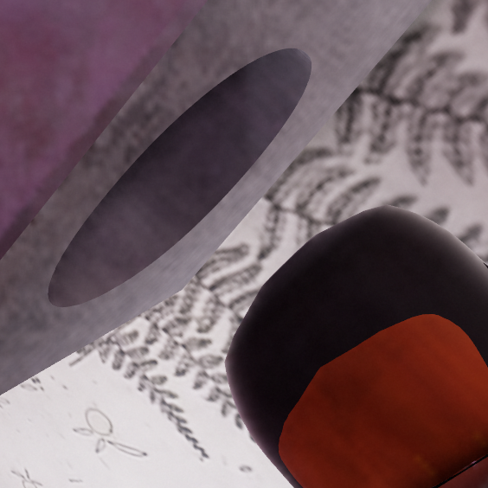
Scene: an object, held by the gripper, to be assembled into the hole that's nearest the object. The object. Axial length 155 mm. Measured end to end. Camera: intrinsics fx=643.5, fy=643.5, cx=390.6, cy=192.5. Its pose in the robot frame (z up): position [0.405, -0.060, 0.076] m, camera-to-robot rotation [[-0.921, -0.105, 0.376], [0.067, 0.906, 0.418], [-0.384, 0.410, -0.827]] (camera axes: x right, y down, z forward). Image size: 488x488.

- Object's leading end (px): [289, 260]
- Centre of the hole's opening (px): [196, 178]
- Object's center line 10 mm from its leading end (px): [376, 349]
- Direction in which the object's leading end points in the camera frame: [-0.70, -0.71, 0.01]
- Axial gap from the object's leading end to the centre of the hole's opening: 9.6 mm
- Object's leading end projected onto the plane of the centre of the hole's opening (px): [201, 180]
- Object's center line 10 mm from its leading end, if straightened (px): [381, 344]
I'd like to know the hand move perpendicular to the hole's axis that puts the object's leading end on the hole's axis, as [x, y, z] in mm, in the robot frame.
[-0.7, -0.8, 1.3]
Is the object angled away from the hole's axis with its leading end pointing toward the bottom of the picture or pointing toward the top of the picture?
Up
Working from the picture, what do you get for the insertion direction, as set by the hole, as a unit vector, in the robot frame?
[0.76, -0.65, 0.00]
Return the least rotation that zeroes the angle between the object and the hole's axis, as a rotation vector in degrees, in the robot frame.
[-1, -1, 3]
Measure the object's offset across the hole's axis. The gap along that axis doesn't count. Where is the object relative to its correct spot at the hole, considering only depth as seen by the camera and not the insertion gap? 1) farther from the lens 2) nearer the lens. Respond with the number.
1
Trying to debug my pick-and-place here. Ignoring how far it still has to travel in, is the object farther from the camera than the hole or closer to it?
Farther
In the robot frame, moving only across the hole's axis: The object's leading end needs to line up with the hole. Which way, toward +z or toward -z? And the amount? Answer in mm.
1.3 mm +z
